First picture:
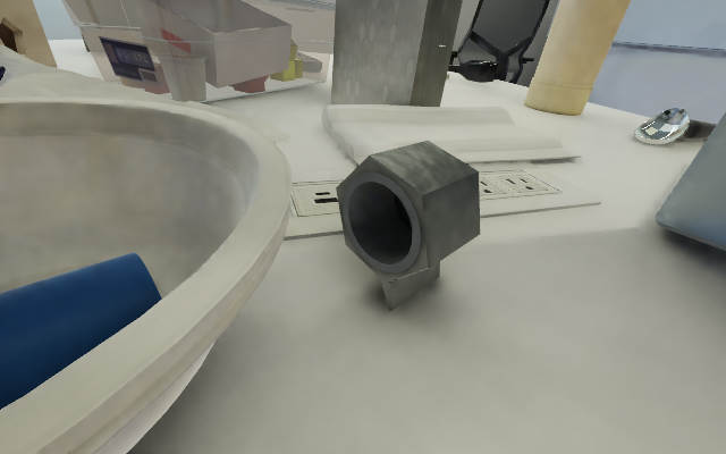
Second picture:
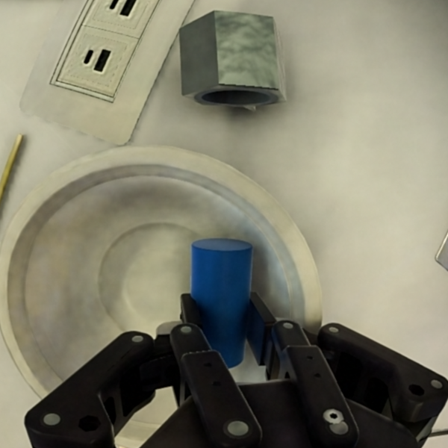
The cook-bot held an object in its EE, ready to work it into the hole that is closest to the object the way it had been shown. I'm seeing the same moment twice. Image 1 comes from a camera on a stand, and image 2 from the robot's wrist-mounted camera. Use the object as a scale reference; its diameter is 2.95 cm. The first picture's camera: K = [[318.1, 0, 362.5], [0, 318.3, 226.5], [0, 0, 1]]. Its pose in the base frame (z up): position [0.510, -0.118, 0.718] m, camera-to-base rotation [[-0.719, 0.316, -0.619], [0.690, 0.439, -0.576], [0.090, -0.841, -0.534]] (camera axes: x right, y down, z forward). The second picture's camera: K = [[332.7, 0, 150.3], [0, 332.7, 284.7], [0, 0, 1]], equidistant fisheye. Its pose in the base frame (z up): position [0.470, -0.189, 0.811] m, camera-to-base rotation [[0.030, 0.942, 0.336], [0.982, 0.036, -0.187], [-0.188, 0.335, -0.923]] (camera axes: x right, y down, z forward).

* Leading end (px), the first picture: (159, 308)
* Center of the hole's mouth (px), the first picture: (377, 224)
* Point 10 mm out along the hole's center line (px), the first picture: (356, 233)
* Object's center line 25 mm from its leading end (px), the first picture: (11, 371)
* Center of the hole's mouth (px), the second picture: (236, 97)
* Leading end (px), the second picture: (222, 243)
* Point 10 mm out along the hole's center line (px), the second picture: (236, 119)
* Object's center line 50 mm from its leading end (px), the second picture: (218, 338)
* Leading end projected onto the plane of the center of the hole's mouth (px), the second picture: (221, 98)
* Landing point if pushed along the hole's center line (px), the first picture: (363, 221)
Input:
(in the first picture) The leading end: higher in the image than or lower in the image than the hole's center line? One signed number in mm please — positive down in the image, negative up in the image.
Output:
-2.8
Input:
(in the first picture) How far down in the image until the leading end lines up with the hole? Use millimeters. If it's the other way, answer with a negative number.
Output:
+2.8
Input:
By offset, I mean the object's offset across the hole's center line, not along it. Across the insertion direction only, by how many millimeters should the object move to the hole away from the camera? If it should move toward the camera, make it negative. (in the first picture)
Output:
-6.4 mm
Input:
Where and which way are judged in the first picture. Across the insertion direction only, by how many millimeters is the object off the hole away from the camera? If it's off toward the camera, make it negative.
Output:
+6.4 mm
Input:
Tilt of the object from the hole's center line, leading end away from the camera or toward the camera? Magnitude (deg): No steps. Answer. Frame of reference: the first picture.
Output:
Away, 1°
